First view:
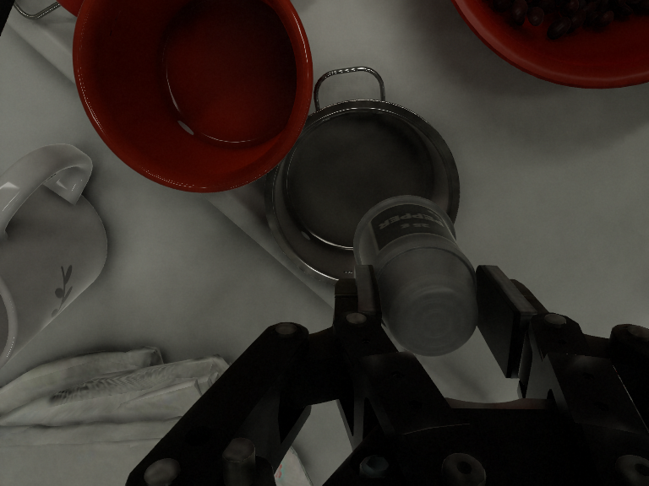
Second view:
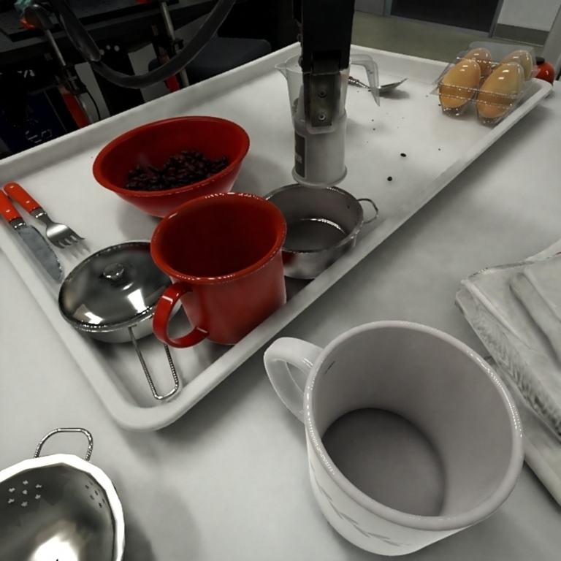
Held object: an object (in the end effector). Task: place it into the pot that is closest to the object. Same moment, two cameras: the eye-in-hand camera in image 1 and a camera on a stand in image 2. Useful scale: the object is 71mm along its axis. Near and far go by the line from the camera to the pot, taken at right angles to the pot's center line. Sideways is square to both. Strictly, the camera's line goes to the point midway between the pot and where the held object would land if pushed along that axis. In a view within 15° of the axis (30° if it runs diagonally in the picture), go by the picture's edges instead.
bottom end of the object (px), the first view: x=403, y=243
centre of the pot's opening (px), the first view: x=361, y=200
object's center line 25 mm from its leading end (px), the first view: x=412, y=265
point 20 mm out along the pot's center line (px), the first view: x=364, y=212
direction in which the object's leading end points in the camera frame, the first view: [0.02, -0.36, 0.93]
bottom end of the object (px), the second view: x=319, y=173
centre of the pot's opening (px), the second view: x=306, y=214
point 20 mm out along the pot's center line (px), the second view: x=305, y=194
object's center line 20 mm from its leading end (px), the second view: x=319, y=151
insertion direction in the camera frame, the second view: [0.08, 0.67, 0.74]
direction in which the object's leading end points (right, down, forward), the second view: [0.07, 0.66, 0.75]
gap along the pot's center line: 28 mm
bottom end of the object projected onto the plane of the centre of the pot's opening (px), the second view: x=319, y=201
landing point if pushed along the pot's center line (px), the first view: x=395, y=224
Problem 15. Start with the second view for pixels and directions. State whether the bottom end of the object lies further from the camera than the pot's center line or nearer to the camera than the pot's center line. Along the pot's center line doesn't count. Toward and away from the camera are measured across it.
further
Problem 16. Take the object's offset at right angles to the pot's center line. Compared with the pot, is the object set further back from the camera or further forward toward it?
Further back
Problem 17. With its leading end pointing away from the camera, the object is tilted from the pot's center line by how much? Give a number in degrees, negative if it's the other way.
+1
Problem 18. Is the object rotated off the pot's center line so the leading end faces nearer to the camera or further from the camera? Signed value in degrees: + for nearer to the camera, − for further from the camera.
-1
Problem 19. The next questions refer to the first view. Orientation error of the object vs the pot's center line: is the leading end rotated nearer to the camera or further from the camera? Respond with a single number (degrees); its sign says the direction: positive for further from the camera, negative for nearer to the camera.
0
